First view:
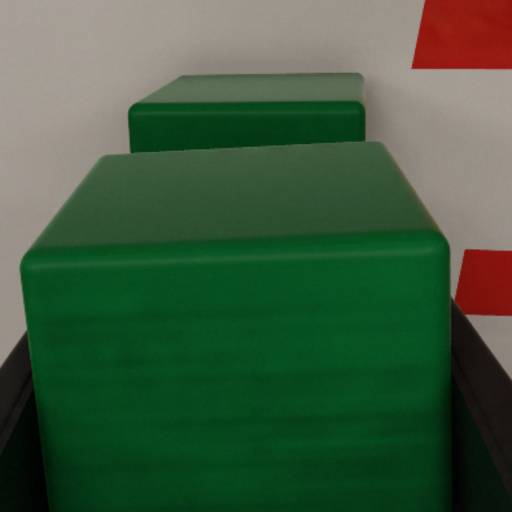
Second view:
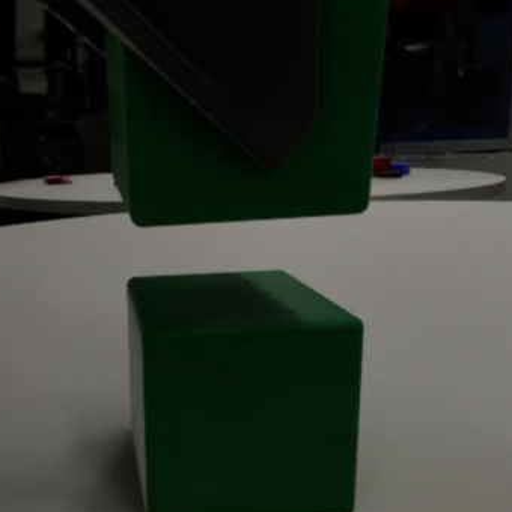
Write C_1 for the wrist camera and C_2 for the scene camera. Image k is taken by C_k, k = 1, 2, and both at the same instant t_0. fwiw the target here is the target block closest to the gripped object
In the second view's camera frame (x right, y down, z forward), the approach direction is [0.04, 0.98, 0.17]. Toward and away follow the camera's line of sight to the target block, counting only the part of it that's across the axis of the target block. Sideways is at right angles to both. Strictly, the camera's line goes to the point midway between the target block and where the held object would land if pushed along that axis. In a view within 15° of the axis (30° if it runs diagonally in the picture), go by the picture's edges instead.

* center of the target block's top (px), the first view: (245, 221)
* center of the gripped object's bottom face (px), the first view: (248, 280)
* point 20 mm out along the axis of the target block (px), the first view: (228, 254)
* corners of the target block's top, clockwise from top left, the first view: (125, 107), (362, 105), (363, 335), (139, 326)
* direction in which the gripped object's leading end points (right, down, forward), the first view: [0.04, -0.21, 0.98]
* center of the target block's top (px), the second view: (226, 293)
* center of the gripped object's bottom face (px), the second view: (220, 196)
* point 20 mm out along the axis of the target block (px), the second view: (226, 217)
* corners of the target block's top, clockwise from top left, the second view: (127, 276), (284, 267), (365, 316), (143, 329)
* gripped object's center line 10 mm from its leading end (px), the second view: (221, 155)
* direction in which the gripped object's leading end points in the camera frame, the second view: [0.04, 0.95, 0.31]
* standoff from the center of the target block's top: 0.026 m
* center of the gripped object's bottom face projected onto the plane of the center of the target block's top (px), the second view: (221, 298)
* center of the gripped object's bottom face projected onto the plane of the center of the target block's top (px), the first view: (266, 234)
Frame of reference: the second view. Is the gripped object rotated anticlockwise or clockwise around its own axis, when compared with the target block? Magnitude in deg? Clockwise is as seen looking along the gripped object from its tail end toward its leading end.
1 deg anticlockwise
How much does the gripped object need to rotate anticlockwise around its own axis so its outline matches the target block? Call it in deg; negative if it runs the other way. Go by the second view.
-1
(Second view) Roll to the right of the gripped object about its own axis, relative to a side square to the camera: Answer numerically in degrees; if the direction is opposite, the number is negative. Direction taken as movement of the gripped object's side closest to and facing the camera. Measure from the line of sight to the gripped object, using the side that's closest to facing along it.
16
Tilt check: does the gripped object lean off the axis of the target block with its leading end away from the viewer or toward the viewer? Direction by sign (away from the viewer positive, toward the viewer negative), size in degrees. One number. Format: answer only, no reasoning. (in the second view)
8
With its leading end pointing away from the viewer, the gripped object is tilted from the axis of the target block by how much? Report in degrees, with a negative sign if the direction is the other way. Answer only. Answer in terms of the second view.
8
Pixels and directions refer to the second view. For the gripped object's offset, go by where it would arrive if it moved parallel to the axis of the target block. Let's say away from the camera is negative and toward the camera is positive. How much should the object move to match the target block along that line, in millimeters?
-5 mm
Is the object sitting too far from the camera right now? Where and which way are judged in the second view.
No
